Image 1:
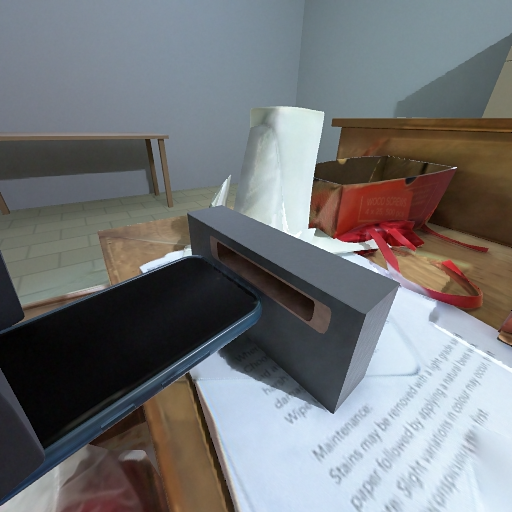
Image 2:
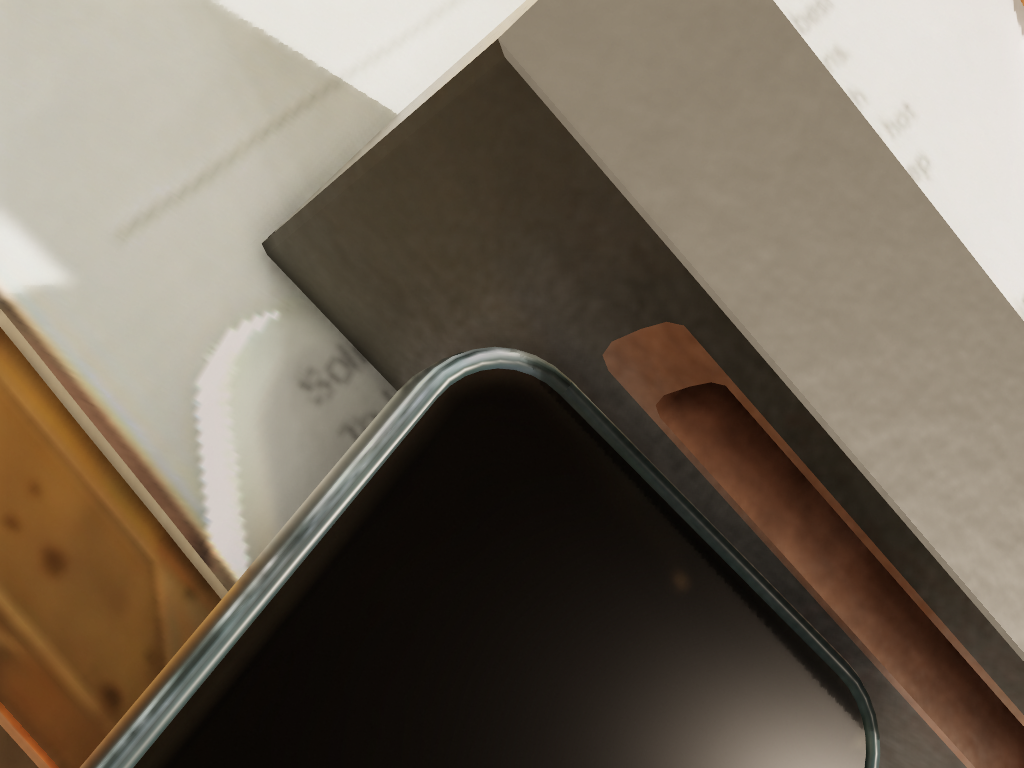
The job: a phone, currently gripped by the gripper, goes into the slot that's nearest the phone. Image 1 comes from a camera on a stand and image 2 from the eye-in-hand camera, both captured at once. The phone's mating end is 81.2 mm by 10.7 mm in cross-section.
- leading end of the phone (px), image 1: [229, 277]
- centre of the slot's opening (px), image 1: [256, 275]
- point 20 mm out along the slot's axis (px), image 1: [229, 288]
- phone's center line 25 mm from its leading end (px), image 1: [197, 294]
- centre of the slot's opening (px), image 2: [895, 632]
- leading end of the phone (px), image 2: [696, 524]
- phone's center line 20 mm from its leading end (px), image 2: [613, 651]
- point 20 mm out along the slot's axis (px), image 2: [823, 765]
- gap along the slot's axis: 3 mm
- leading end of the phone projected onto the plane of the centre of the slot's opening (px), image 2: [708, 507]
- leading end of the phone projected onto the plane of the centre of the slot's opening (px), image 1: [232, 276]
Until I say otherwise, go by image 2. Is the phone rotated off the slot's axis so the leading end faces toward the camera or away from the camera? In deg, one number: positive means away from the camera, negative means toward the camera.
-4
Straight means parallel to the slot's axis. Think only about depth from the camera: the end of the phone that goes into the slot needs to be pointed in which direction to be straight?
Away from the camera
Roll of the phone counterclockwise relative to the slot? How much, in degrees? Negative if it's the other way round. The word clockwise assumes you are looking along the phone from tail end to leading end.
0
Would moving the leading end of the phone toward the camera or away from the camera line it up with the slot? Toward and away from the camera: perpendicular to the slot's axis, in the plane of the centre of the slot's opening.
away
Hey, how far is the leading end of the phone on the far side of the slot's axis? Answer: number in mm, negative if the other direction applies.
-2
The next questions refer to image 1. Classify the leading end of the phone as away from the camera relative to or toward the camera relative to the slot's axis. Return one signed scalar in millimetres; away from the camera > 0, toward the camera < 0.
27
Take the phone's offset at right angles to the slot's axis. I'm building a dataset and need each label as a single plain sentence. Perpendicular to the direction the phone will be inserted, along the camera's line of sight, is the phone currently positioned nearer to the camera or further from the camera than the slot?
It is positioned further from the camera.
